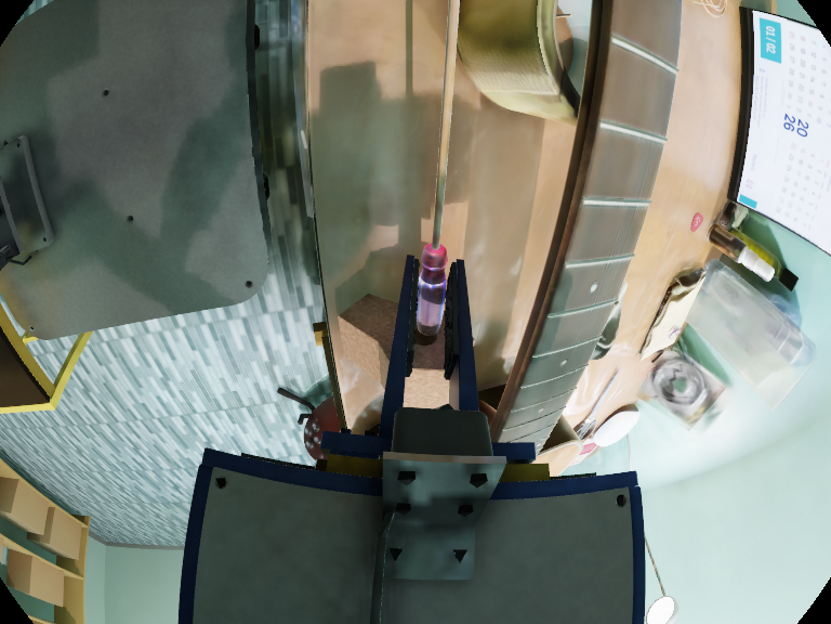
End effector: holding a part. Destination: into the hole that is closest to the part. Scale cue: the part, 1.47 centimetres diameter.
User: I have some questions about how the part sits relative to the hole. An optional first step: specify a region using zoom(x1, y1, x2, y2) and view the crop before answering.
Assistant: zoom(360, 230, 510, 380)
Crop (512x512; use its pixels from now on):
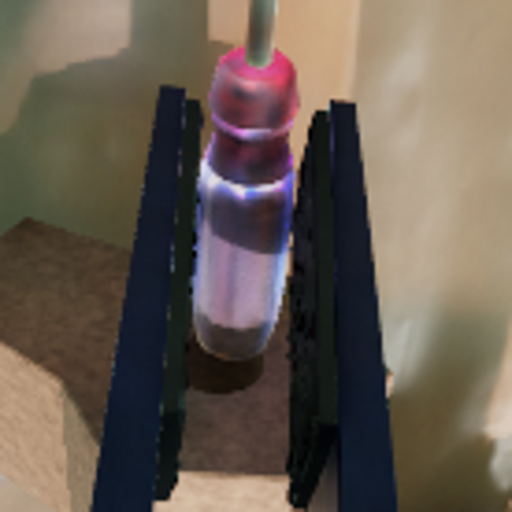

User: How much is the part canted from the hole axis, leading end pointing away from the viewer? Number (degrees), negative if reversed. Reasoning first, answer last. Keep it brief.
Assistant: If it were straight, the part would be seen about 49° from end-on
It's seen about 42° from end-on
Its tail end leans 49 - 42 = 7° toward the viewer, so its leading end points away from the viewer
Final answer: +7

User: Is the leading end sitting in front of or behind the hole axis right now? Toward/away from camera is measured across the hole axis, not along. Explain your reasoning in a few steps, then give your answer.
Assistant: Leading end at [232, 337], hole at [218, 362]
Gap along the axis ≈ 0.7 mm
Pushed straight in, it lands at [232, 341]
Its miss has a component of 21.9 px away from the viewer
Scale that way ≈ 3.93 px/mm
Offset = 21.9 / 3.93 = 5.6 mm
Final answer: behind

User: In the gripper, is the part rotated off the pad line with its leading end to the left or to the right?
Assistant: right

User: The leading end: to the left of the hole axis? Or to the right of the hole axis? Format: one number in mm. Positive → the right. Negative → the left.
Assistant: +2.2
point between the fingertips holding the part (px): [249, 159]
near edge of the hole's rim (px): [216, 394]
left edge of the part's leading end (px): [196, 335]
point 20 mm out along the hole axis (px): [222, 267]
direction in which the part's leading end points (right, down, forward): [-0.03, 0.70, 0.71]
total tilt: 7 degrees
